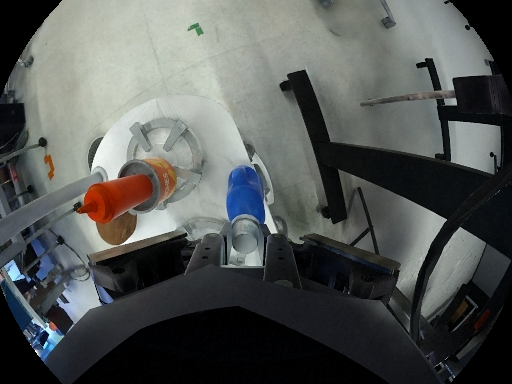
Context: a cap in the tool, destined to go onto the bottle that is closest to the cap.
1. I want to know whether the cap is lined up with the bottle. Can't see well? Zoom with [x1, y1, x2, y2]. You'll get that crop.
[200, 180, 300, 280]
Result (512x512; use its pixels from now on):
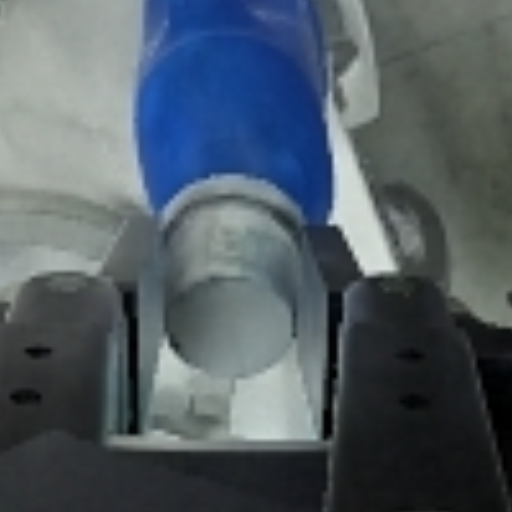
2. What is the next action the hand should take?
Swing the cap's back end 4° nearer to the camera, pivoting on its leading end. Then guide it straight on.
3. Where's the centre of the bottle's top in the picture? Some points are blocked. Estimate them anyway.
(232, 182)
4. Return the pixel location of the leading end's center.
(232, 242)
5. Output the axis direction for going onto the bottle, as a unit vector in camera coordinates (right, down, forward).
[-0.05, -0.29, 0.95]
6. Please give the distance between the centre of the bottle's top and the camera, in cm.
18.0 cm
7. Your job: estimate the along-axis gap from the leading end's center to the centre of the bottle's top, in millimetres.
23
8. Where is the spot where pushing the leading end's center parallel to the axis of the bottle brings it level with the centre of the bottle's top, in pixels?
(232, 183)
